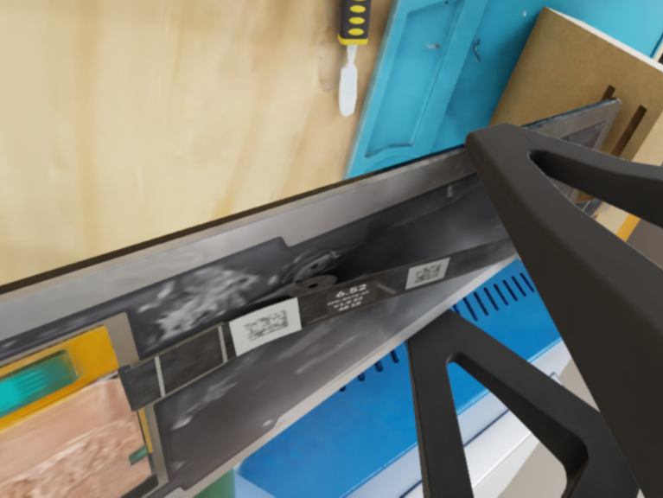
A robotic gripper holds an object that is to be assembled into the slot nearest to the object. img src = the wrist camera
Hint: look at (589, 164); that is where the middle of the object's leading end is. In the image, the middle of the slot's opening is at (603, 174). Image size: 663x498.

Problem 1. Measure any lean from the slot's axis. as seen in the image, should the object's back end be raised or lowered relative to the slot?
it should be raised.
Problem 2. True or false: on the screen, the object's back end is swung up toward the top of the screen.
False
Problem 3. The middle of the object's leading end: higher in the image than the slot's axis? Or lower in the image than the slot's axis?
Higher
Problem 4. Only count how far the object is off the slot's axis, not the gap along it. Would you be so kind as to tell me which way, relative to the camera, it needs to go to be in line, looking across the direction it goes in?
Toward the camera
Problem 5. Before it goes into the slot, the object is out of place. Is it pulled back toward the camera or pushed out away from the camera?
Pushed out
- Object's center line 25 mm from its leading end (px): (559, 182)
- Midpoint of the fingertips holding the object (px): (449, 237)
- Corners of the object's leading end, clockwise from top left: (617, 100), (622, 103), (565, 220), (561, 216)
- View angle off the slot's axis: 31 deg
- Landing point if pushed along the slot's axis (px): (599, 163)
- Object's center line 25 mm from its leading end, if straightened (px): (556, 169)
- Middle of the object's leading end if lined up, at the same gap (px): (594, 175)
